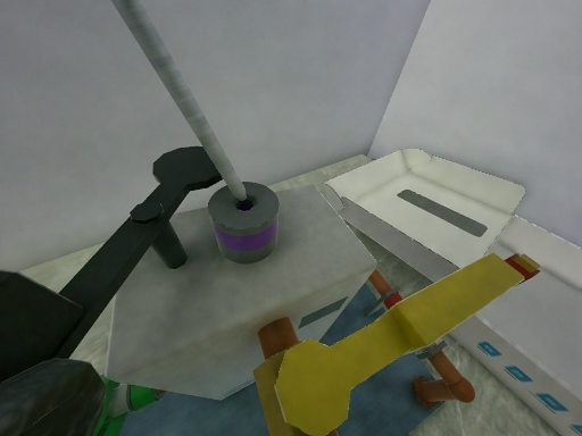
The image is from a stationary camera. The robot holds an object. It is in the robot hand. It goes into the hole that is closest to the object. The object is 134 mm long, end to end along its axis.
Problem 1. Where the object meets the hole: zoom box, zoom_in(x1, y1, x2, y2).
zoom_in(160, 120, 280, 240)
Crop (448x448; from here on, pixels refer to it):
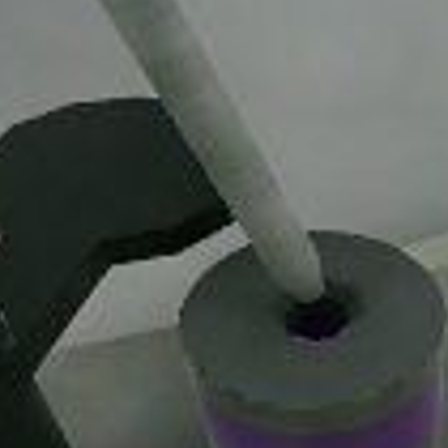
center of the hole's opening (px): (316, 308)
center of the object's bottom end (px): (312, 295)
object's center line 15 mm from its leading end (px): (241, 174)
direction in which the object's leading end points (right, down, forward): [0.27, 0.66, 0.70]
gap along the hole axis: 2 mm
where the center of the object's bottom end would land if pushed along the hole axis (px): (314, 311)
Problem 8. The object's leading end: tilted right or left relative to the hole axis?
right
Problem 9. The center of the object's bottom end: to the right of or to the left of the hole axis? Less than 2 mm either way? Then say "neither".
neither
